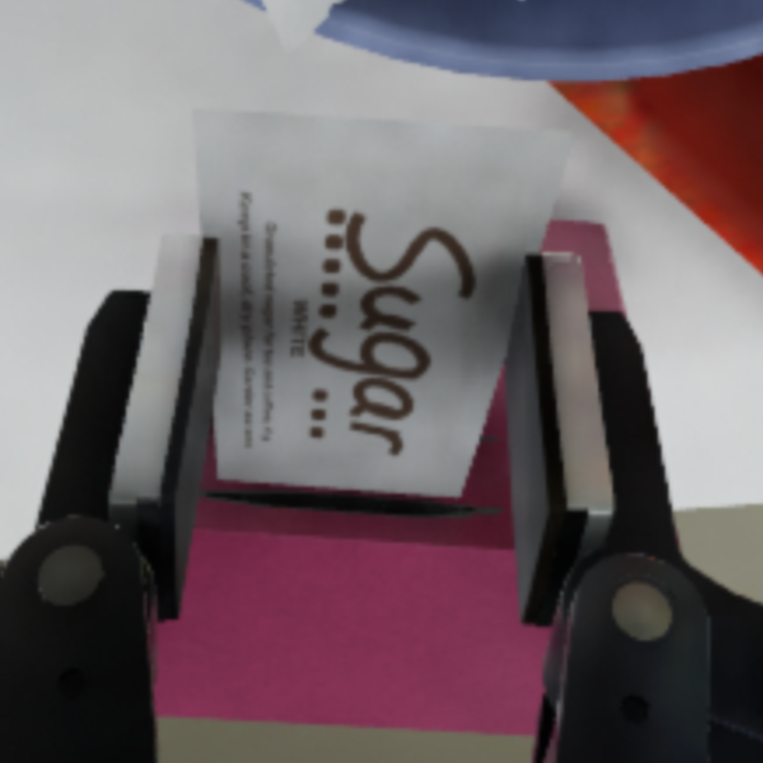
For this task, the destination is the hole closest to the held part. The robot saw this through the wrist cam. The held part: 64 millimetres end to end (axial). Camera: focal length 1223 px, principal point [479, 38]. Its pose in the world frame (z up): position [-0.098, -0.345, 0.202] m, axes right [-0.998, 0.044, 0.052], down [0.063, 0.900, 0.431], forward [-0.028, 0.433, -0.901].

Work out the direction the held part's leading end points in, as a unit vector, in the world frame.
[0.18, 0.97, -0.14]
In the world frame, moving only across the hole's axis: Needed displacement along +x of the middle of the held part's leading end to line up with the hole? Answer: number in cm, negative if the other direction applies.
-0.05
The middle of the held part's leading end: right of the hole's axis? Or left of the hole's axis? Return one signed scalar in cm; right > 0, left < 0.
-0.06
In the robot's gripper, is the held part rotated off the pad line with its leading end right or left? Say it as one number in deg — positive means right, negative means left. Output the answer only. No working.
-2
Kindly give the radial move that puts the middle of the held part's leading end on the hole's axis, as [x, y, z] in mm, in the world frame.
[-0.5, 0.1, 0.3]
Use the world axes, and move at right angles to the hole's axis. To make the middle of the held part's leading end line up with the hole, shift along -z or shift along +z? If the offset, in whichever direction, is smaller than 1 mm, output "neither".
neither
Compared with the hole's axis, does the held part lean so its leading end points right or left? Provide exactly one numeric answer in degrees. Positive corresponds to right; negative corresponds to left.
-1
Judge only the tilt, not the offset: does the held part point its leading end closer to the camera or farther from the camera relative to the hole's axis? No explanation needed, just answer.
Farther
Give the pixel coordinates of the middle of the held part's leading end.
[340, 488]
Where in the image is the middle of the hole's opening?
[342, 503]
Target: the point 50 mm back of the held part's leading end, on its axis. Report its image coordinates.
[376, 216]
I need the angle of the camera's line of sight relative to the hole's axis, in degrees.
44°
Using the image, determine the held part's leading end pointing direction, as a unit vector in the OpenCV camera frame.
[-0.15, 0.83, 0.54]
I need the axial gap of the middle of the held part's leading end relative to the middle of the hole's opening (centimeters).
0.24 cm
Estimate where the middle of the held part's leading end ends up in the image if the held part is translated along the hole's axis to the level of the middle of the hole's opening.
[338, 501]
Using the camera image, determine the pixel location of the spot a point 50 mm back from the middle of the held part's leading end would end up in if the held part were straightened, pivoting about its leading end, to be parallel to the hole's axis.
[375, 180]
